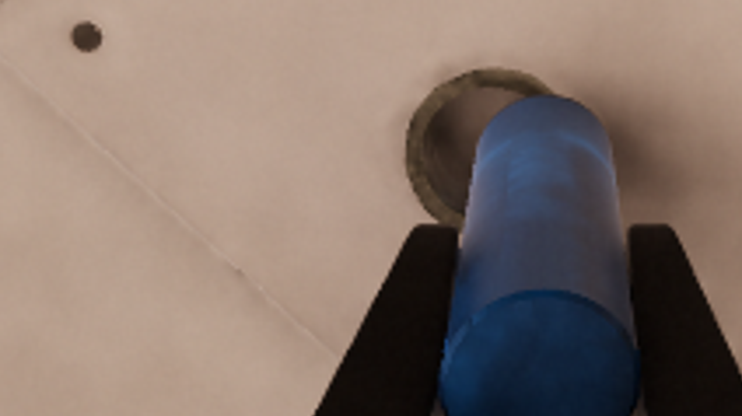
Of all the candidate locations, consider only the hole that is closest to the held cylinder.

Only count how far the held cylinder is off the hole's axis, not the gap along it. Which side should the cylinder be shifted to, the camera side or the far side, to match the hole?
The far side, 3.9 mm.

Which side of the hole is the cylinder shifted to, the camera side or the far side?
The camera side, 3.9 mm.

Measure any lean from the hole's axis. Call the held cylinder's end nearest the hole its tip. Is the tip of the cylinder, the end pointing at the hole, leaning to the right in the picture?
No

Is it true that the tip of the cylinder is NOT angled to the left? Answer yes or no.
no

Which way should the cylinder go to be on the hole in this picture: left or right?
left

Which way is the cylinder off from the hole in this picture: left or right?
right

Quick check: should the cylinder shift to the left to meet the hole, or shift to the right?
It should shift to the left.
